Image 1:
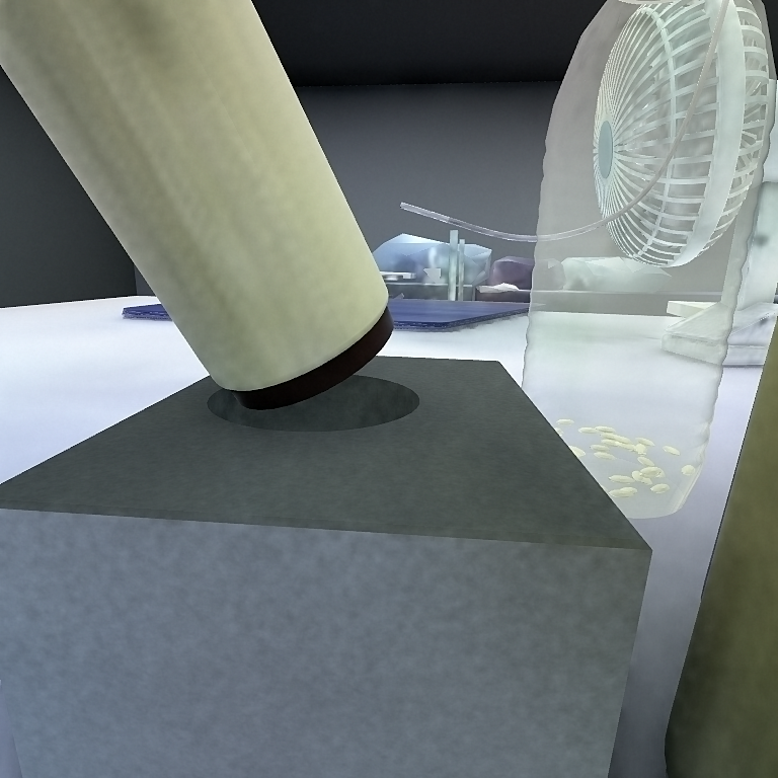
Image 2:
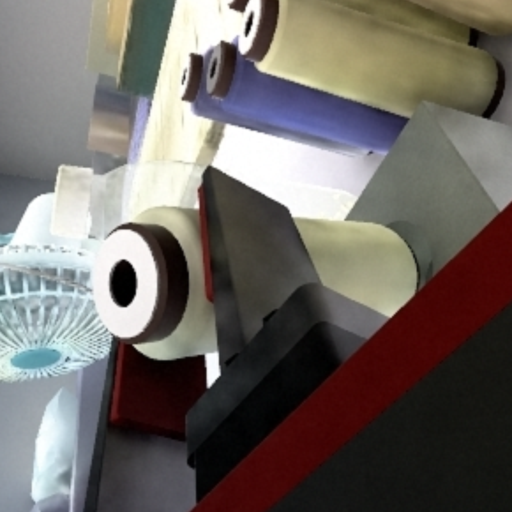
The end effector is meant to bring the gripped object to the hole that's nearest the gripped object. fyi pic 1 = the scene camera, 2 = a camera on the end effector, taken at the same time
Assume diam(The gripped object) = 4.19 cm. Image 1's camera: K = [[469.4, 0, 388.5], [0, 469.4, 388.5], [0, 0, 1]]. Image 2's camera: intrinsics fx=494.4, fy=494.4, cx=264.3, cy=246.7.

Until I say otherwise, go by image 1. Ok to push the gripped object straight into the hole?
No. Tilt the gripped object's back end 26.4° to the right and 13.5° further from the camera, pivoting on its leading end. Then guide it straight in.
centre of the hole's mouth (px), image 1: (317, 396)
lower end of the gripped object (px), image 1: (314, 354)
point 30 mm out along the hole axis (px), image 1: (315, 261)
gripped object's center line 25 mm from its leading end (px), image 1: (256, 251)
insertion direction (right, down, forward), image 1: [-0.03, 0.97, 0.26]
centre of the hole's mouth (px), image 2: (393, 277)
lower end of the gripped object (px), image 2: (373, 275)
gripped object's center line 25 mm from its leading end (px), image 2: (342, 276)
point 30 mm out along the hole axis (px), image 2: (330, 269)
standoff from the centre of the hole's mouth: 10 mm
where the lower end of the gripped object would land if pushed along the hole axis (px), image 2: (393, 278)
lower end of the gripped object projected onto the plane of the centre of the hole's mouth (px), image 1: (314, 396)
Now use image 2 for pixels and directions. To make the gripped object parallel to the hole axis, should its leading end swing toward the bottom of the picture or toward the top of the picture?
down
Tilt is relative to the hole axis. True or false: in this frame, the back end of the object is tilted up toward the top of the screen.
False
